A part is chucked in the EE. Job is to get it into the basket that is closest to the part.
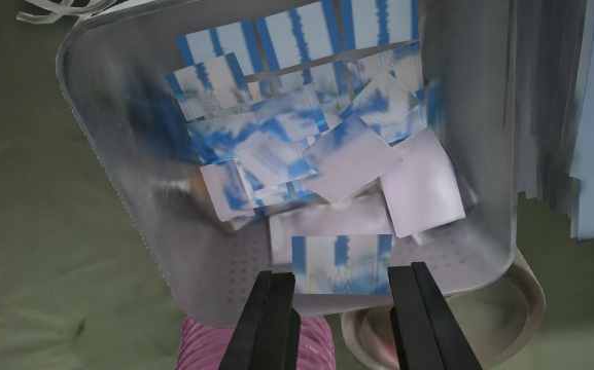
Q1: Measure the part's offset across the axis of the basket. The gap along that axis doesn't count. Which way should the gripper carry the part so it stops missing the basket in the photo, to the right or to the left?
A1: It should carry it to the left.

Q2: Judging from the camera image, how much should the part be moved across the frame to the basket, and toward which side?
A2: 5.8 mm toward the left

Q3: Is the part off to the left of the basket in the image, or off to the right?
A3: It's off to the right.

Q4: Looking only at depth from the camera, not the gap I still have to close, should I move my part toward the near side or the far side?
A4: Toward the near side.

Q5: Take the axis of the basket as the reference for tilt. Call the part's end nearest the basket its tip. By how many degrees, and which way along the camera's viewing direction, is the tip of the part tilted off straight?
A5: 9.6° away from the camera
